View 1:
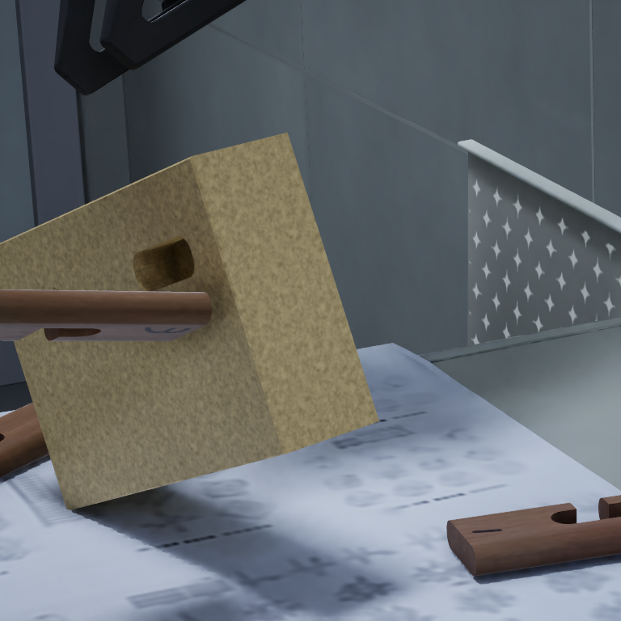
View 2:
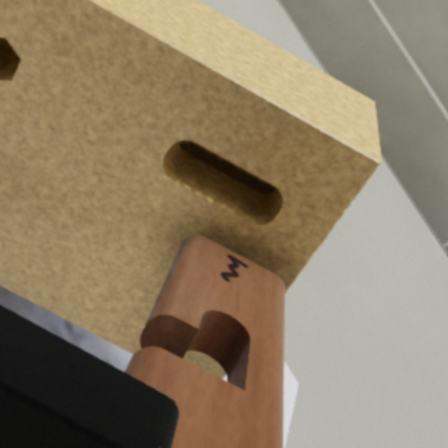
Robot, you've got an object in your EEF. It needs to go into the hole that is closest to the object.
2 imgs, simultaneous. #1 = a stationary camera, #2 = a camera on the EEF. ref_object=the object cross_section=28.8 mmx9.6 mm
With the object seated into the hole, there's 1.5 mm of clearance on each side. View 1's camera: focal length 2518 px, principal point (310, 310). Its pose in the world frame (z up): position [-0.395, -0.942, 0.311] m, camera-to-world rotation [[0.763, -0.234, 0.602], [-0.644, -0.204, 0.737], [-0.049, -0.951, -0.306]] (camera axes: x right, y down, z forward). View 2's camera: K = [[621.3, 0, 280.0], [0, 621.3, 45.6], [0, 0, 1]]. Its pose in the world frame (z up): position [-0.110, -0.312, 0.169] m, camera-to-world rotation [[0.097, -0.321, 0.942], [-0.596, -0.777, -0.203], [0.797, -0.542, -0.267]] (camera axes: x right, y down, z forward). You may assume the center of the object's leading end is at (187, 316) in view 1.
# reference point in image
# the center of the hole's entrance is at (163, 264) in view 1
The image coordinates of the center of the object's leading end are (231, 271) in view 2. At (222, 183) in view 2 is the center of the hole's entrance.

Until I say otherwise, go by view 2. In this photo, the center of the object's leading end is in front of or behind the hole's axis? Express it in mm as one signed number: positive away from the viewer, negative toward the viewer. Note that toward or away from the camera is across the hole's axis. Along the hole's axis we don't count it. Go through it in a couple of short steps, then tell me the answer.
View 2: leading end at (231, 271), hole at (222, 183)
View 1: leading end at (187, 316), hole at (163, 264)
Let g be the gap along the axis, d the offset away from view 2's camera, and s the offset to the right in view 2
s ≈ 8.3 mm
In view 2 it looks 19.7 mm out along the axis: 0.55 g + 0.84 d - 0.04 s = 19.7
In view 1 it looks -2.6 mm out along the axis: 0.83 g - 0.17 d - 0.54 s = -2.6
Solving: g = 6.3 mm, d = 19.7 mm
Answer: 19.7

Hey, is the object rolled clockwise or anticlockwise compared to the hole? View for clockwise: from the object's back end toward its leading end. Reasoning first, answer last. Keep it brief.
Across its leading end, its midline runs from (180, 245) to (282, 298)
Matched to the hole, that would run from (181, 243) to (280, 300)
So it's rolled about 2° anticlockwise
Answer: Anticlockwise

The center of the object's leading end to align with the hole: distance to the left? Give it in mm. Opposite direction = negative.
8.3

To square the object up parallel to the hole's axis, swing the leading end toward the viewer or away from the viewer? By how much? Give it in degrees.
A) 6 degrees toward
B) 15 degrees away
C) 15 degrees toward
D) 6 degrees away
C

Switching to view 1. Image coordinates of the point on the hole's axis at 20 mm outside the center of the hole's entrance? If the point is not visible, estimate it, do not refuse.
(108, 280)

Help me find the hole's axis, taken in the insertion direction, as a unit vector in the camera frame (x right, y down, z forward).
[0.76, -0.23, 0.60]

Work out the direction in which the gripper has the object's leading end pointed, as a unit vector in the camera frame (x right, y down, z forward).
[0.84, 0.01, 0.54]

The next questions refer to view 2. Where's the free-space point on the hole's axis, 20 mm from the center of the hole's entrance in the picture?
(205, 231)

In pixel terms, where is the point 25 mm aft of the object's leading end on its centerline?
(220, 324)

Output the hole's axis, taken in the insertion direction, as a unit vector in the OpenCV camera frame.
[0.10, -0.32, 0.94]

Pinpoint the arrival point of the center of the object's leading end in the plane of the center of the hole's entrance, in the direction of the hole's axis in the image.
(235, 255)

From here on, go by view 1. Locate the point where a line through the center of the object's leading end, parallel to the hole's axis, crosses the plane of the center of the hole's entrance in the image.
(204, 311)
